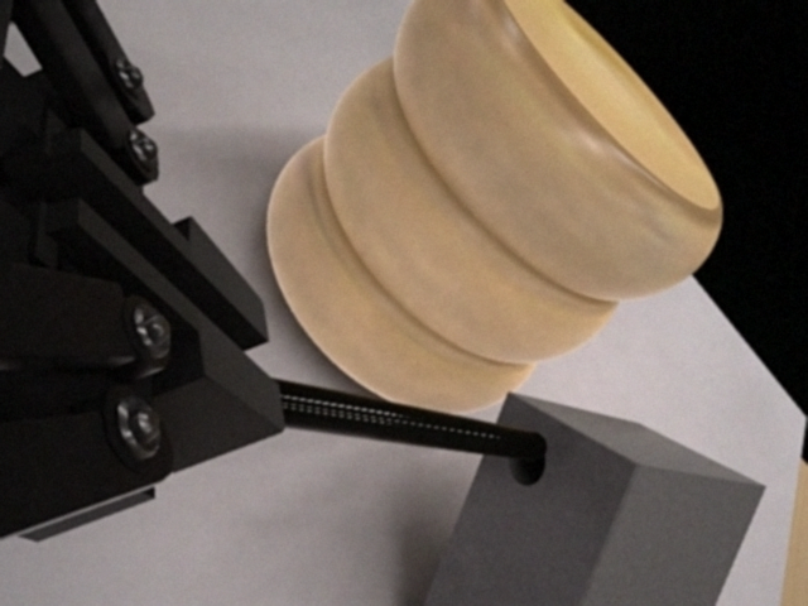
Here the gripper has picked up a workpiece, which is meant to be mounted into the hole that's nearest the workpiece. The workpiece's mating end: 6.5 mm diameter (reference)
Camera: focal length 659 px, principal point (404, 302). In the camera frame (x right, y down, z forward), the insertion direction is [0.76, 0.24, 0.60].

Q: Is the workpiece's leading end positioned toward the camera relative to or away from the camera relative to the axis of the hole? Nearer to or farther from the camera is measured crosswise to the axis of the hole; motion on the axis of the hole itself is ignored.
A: Toward
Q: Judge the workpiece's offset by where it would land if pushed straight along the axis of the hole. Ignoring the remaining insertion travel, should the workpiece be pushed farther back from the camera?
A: Yes.
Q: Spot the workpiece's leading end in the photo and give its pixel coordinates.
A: (541, 447)
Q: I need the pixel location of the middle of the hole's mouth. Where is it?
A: (526, 461)
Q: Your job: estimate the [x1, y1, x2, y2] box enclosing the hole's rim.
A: [509, 438, 545, 485]
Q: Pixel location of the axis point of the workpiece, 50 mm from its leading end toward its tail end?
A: (335, 413)
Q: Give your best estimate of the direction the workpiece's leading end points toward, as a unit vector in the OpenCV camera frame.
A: [0.75, 0.24, 0.61]
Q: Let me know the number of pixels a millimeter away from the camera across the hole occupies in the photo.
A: 3.8
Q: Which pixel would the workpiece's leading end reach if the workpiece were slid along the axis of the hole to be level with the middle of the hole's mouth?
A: (553, 449)
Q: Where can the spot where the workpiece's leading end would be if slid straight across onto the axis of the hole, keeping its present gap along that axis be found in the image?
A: (514, 460)
